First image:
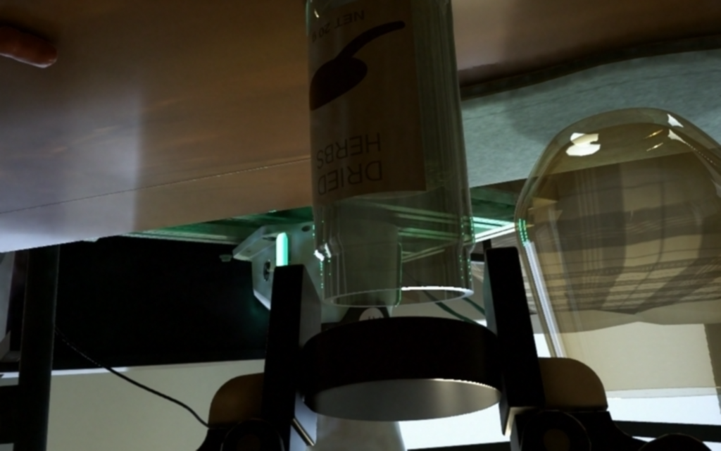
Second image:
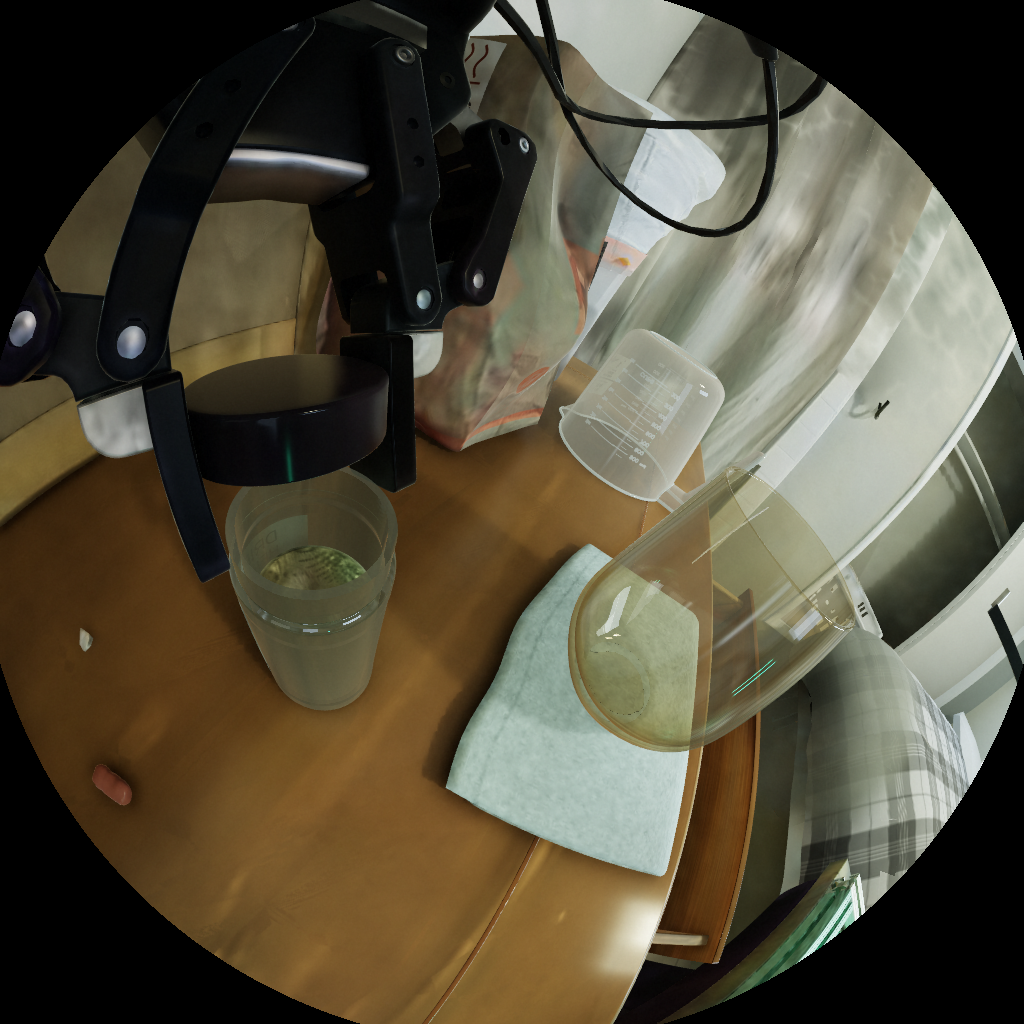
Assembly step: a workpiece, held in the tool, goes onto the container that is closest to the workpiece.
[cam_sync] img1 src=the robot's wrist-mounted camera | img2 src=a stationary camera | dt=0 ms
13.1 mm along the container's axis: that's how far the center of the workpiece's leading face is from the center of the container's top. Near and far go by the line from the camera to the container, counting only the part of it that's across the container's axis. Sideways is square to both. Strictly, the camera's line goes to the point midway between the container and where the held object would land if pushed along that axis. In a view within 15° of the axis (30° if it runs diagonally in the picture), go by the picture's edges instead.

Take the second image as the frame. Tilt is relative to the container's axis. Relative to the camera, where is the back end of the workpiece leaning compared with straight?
Away from the camera
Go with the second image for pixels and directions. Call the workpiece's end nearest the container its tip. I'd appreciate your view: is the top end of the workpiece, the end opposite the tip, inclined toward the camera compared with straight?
No
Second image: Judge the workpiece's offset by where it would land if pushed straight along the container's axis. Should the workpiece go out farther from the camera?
No
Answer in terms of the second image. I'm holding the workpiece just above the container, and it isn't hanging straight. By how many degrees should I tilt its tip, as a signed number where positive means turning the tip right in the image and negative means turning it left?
-6°
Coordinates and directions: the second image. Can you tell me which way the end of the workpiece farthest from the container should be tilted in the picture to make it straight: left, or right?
Right
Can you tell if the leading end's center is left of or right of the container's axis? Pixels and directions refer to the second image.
Left
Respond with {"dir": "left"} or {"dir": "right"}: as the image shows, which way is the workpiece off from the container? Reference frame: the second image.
{"dir": "left"}
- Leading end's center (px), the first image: [400, 348]
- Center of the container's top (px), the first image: [397, 298]
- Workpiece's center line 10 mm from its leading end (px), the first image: [402, 393]
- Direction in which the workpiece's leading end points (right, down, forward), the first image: [-0.02, -0.88, 0.48]
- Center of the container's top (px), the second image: [311, 519]
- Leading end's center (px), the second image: [285, 431]
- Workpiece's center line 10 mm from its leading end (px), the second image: [282, 385]
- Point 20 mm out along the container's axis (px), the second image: [313, 443]
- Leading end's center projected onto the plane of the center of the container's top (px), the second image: [285, 478]
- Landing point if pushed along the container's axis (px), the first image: [396, 291]
